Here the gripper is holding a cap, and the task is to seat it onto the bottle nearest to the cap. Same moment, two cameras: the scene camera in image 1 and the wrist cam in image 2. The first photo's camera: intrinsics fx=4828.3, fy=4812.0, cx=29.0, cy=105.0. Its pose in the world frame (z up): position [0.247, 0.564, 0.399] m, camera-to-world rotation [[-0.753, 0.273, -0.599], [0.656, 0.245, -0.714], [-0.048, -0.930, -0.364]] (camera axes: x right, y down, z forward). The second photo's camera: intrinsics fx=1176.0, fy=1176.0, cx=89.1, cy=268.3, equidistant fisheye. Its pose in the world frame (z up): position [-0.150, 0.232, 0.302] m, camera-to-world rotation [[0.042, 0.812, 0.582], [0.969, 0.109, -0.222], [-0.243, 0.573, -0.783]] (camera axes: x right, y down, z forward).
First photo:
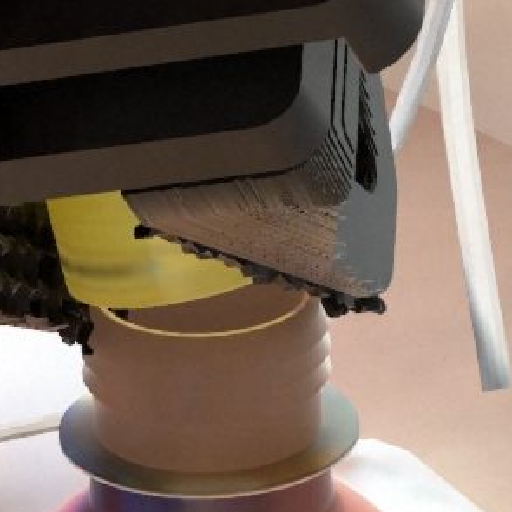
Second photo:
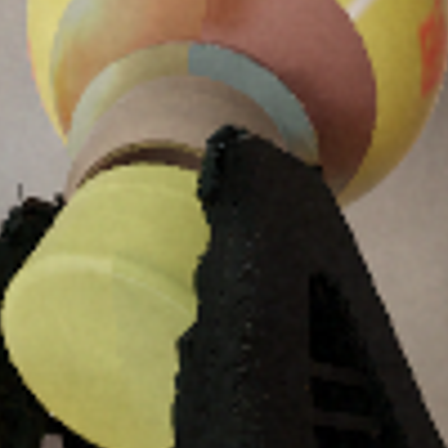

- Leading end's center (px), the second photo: (183, 274)
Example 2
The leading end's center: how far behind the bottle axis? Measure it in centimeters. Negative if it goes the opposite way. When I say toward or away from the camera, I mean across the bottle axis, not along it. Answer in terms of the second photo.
0.1
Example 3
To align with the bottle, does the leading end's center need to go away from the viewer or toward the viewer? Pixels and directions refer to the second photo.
Toward
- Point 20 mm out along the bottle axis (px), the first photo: (197, 120)
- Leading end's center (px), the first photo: (206, 254)
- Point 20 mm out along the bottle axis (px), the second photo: (131, 334)
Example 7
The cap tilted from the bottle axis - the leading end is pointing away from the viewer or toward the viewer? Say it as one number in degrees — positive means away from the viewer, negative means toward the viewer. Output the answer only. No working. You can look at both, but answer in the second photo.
-9
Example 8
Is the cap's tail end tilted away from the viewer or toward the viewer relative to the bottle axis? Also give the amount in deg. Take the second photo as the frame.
9° away
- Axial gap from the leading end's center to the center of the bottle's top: 0.6 cm
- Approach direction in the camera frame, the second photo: [0.24, -0.57, 0.78]
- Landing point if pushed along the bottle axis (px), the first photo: (208, 304)
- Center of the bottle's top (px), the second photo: (168, 229)
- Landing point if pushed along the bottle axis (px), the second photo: (192, 245)
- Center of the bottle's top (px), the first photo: (203, 291)
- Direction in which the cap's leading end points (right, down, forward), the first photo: [0.26, 0.93, 0.25]
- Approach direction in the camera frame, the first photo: [0.05, 0.93, 0.36]
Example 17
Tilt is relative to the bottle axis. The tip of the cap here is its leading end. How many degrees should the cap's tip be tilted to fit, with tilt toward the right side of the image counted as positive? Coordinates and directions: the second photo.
-11°
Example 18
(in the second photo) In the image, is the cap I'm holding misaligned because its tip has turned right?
Yes
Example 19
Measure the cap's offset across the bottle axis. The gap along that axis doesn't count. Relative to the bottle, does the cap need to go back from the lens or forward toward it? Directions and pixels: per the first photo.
Back from the lens, 3 mm.
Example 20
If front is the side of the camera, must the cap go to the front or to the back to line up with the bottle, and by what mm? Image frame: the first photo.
To the back, 3 mm.
